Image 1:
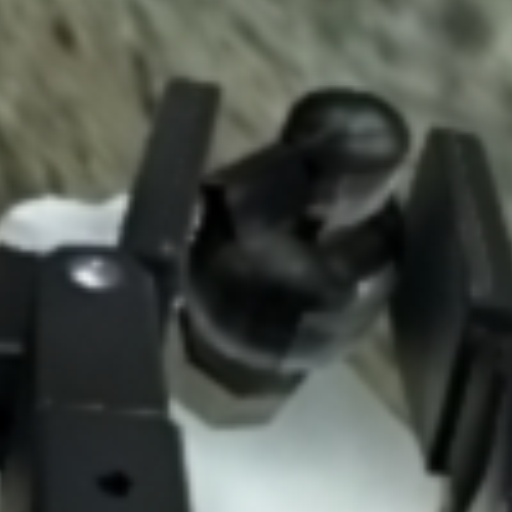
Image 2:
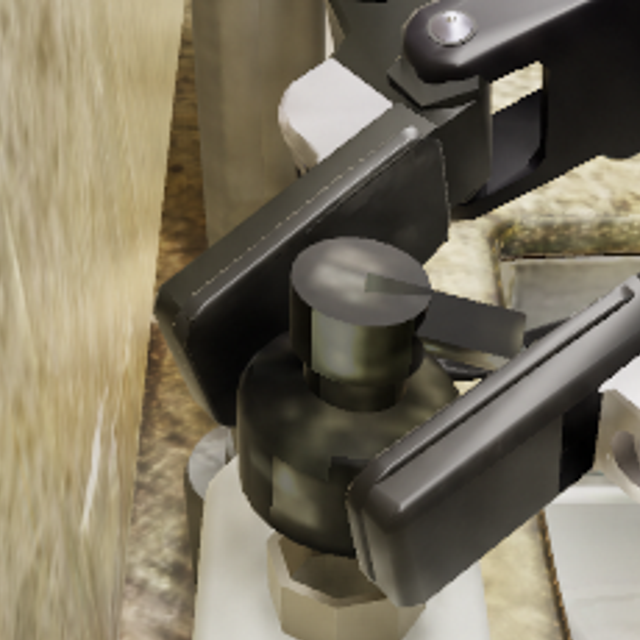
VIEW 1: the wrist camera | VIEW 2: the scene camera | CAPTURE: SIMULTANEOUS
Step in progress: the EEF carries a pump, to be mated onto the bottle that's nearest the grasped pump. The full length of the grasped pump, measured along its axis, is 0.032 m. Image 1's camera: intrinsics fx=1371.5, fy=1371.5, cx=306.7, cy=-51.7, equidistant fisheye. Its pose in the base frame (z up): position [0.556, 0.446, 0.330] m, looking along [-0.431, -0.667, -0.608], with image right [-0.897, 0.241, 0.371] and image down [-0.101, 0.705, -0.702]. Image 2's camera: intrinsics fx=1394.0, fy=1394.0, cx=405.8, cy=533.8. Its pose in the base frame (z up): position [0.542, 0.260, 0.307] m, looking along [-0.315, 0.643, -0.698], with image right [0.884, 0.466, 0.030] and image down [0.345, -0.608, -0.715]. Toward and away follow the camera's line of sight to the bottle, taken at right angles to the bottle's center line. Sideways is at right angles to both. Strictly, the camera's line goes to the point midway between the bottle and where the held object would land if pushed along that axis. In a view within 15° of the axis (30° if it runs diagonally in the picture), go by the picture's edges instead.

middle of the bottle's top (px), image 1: [248, 334]
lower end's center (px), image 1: [280, 294]
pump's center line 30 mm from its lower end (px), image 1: [348, 131]
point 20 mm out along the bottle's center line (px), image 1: [305, 249]
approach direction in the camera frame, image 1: [-0.37, 0.70, 0.61]
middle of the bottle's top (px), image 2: [347, 548]
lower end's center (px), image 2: [346, 481]
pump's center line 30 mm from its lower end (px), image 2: [360, 283]
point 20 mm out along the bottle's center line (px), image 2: [347, 421]
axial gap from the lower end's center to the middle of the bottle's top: 10.6 mm
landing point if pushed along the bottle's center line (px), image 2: [346, 545]
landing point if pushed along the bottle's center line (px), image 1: [250, 336]
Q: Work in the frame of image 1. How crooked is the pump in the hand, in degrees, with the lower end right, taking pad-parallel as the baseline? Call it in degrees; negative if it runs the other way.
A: -2
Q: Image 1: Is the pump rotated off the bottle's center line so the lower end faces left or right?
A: right
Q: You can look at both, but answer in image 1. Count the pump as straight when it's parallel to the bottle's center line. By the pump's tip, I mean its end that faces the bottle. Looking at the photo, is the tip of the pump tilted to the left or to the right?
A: To the right.
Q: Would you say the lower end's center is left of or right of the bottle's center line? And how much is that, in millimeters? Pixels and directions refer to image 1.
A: right, 0.5 mm
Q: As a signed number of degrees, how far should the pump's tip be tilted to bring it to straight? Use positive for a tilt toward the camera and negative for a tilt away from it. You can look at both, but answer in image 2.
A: +7°
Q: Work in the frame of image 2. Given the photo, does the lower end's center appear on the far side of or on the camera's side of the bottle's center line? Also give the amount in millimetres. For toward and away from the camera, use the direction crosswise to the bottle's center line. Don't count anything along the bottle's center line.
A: far side, 0.5 mm
